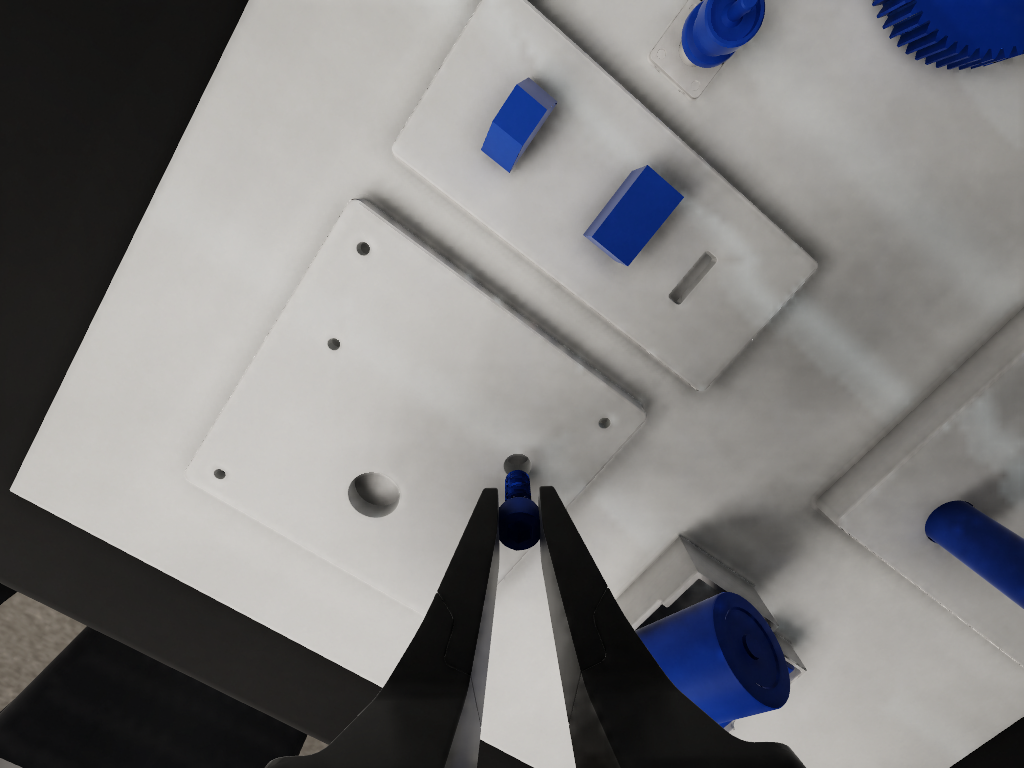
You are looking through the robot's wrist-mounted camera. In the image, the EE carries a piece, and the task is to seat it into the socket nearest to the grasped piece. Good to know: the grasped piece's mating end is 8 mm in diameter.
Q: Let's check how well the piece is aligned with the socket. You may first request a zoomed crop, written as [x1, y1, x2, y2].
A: [470, 440, 590, 560]
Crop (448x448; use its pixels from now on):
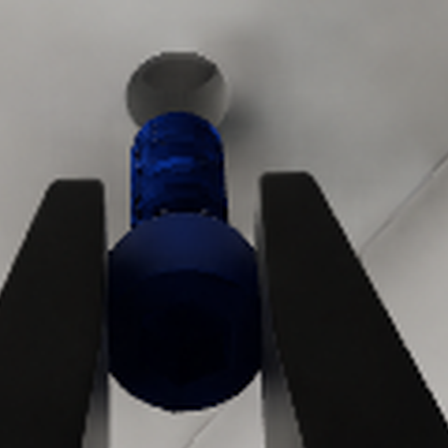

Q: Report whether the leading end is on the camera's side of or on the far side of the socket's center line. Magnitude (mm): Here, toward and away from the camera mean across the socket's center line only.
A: 4 mm to the far side

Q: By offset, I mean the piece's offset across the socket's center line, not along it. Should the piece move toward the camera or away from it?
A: toward

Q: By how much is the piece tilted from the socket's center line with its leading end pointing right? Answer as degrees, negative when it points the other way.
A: 0

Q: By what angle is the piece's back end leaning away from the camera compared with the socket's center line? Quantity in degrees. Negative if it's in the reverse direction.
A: 0
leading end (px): (176, 149)
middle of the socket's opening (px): (177, 97)
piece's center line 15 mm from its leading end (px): (180, 243)
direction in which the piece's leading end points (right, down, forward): [-0.01, -0.32, 0.95]
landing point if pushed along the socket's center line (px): (176, 136)
